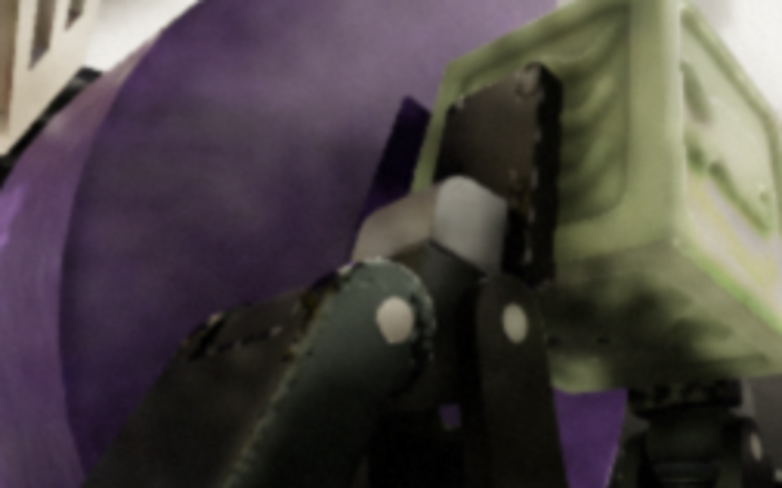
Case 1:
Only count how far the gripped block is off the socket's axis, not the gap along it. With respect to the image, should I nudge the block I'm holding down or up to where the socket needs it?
down
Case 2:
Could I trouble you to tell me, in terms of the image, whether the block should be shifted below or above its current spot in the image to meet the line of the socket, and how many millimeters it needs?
Below, 3 mm
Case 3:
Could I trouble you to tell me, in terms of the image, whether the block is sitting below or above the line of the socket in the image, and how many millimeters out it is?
Above, 3 mm
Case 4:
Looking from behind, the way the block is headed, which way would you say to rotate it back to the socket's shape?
Clockwise.
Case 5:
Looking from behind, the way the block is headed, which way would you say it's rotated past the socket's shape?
Counterclockwise.
